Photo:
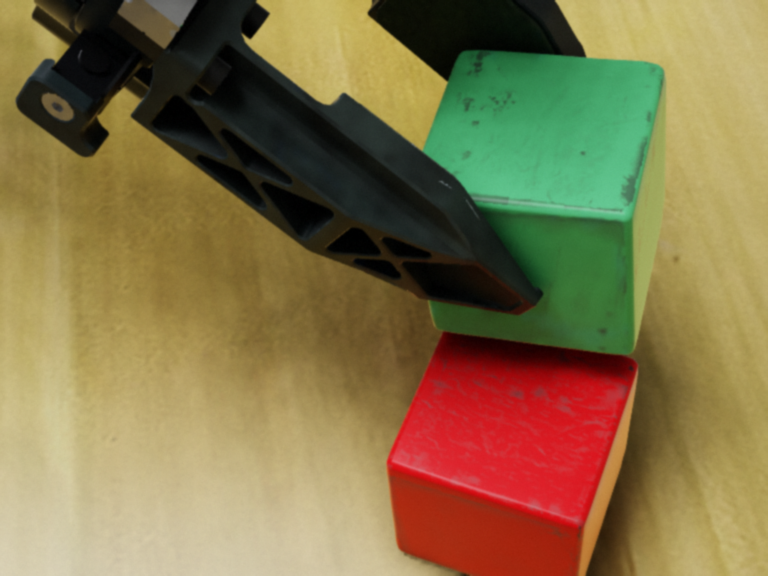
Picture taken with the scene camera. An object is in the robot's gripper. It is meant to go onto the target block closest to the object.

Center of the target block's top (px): [514, 408]
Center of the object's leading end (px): [551, 268]
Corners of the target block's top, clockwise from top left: [453, 302], [641, 355], [583, 528], [381, 464]
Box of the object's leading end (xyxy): [432, 188, 666, 360]
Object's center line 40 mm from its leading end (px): [538, 126]
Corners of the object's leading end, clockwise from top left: [478, 188], [666, 207], [634, 360], [432, 333]
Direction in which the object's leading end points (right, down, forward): [0.15, 0.64, 0.76]
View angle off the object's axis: 40 degrees
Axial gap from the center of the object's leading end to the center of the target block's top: 8.1 mm
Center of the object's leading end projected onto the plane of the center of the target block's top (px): [550, 291]
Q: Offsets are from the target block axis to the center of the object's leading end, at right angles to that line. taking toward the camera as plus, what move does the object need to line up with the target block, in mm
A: +28.6 mm
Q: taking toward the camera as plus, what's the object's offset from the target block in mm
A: -28.6 mm
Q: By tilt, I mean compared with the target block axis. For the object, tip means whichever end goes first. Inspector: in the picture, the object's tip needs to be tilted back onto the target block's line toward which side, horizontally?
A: Left
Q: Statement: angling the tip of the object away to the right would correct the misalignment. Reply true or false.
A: false
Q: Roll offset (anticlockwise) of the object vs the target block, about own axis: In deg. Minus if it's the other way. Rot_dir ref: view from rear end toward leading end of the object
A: 6
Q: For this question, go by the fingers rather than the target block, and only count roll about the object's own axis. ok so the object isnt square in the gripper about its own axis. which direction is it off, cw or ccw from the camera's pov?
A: ccw
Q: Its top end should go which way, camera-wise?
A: Toward the camera.
